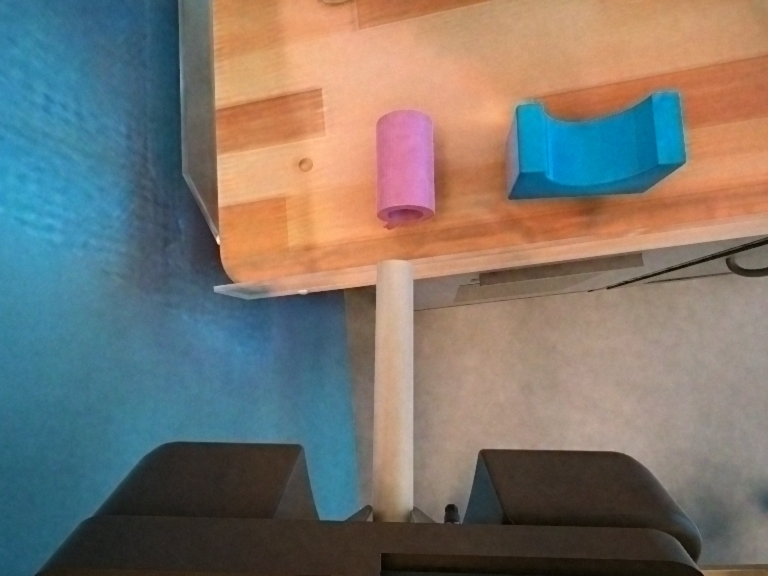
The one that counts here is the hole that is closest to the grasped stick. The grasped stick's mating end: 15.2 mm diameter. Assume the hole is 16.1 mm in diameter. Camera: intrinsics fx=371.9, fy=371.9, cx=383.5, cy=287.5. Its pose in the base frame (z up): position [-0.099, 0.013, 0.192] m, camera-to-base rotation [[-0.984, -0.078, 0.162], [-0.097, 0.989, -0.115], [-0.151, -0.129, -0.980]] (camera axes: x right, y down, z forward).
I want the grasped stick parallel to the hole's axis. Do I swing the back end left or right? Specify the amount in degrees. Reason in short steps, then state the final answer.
Leading end at x=395, y=263
50 mm back along its center line: x=393, y=389
If it were straight, that would be at x=396, y=388
The difference has a component of 3.0 px left
At about 2.56 px/mm, that's 3.0 / 2.56 = 1.2 mm
Its back end leans asin(1.2 / 50) = 1° that way, so its leading end points right
Answer: right, 1°

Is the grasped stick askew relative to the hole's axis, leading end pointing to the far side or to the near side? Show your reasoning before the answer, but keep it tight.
If it were straight, the grasped stick would be seen about 79° from end-on
It's seen about 76° from end-on
Its back end leans 79 - 76 = 3° to the near side, so its leading end points to the far side
Answer: far side

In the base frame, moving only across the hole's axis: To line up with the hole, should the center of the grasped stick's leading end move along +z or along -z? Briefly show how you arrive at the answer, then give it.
Move right ≈ 4.7 mm, along [-0.99, -0.10, -0.10]
Move to the far side ≈ 11.2 mm, along [0.10, 0.01, -0.99]
z: 4.7 × -0.1 + 11.2 × -0.99 = -11.6 mm
Answer: -z

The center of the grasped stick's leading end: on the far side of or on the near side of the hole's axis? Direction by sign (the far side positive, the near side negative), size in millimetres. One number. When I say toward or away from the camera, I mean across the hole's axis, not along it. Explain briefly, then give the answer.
Leading end at x=395, y=263, hole at x=405, y=215
Gap along the axis ≈ 24.4 mm
Pushed straight in, it lands at x=394, y=206
Its miss has a component of 8.7 px to the near side
Scale that way ≈ 0.77 px/mm
Offset = 8.7 / 0.77 = 11.3 mm
Answer: -11.3

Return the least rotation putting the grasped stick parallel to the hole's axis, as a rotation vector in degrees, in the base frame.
[-3, 0, 1]

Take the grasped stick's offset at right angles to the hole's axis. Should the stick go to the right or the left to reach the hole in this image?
The right

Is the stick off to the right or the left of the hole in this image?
The left

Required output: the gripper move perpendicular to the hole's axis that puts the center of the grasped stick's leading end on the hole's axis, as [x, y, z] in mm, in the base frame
[-3.5, -0.4, -11.6]
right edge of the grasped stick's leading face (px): x=413, y=263
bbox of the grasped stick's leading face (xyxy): [376, 259, 413, 268]
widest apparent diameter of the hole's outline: 36 px
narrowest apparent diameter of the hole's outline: 12 px
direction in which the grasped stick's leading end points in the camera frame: [0.02, -0.98, 0.18]
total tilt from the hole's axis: 3°
